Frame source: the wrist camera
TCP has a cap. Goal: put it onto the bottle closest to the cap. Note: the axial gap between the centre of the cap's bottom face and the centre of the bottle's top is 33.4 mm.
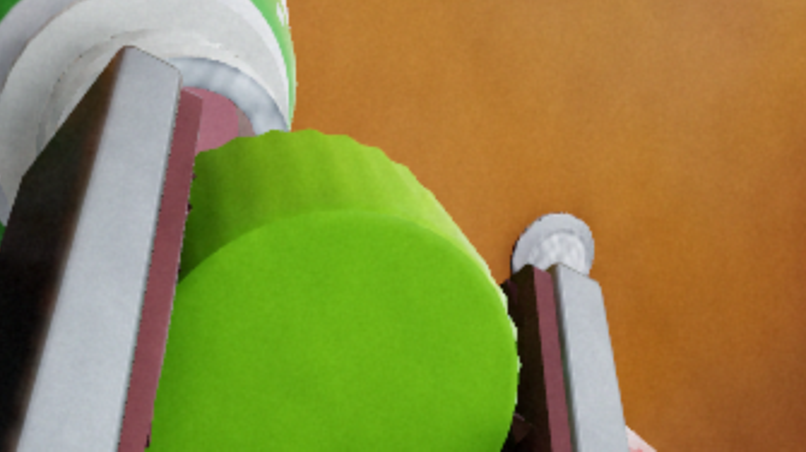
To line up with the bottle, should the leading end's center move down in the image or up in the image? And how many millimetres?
1 mm up
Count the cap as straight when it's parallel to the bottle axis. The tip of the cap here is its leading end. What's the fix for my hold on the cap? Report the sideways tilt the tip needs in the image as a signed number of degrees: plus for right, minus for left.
-7°
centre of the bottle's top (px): [179, 173]
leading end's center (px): [281, 308]
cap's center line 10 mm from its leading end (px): [308, 363]
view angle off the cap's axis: 28°
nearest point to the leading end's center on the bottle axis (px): [282, 299]
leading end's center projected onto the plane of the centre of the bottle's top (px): [179, 180]
